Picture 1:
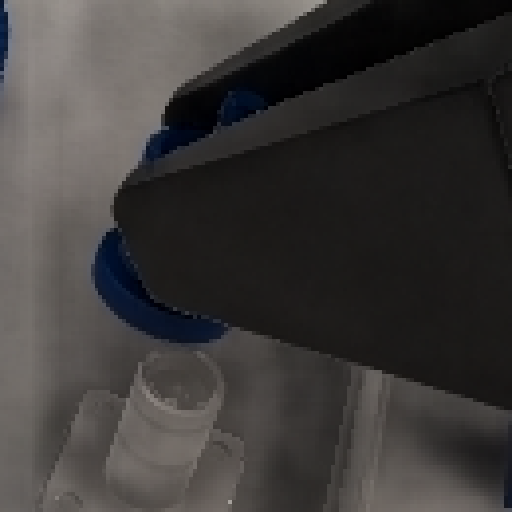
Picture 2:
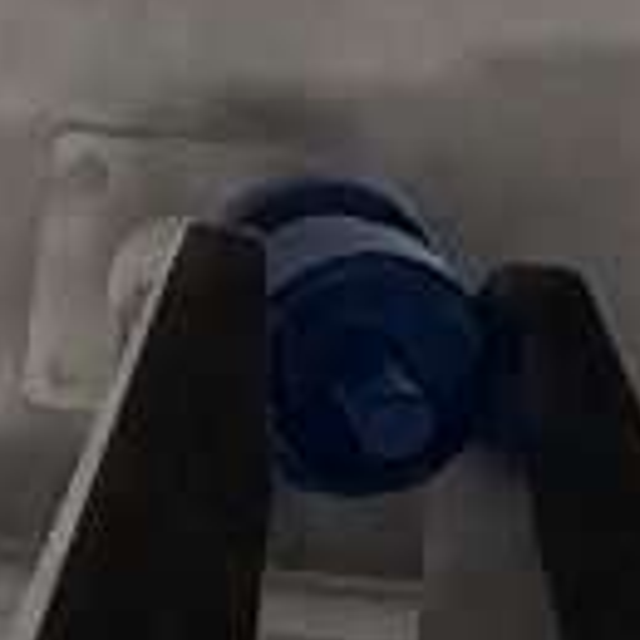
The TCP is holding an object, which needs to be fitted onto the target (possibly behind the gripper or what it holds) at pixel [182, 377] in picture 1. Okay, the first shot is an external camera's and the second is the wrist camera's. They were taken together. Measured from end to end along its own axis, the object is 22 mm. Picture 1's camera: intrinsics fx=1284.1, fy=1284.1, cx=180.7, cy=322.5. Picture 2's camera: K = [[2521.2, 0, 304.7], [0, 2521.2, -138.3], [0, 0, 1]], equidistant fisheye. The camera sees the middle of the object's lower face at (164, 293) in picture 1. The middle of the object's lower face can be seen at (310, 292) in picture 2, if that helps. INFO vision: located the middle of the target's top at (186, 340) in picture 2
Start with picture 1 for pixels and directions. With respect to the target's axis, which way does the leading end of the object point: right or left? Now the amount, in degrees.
left, 4.2°
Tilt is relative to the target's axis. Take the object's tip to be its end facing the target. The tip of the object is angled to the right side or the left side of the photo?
It is angled to the left side.
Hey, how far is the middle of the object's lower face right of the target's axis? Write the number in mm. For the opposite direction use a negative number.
-4
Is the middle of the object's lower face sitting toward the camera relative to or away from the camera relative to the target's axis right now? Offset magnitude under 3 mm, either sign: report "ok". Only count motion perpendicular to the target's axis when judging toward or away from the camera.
away
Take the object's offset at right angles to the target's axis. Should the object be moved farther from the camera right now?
No
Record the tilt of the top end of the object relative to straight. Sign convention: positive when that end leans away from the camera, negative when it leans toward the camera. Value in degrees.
6.6°
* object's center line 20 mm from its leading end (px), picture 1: (242, 115)
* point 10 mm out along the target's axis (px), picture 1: (210, 302)
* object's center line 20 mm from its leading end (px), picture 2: (390, 417)
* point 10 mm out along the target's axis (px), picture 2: (194, 384)
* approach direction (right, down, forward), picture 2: [-0.08, -0.05, 1.00]
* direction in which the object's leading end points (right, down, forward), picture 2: [-0.19, -0.13, 0.97]
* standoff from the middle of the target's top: 3 mm
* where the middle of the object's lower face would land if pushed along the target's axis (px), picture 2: (304, 279)
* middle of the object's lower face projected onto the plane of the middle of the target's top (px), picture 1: (155, 317)
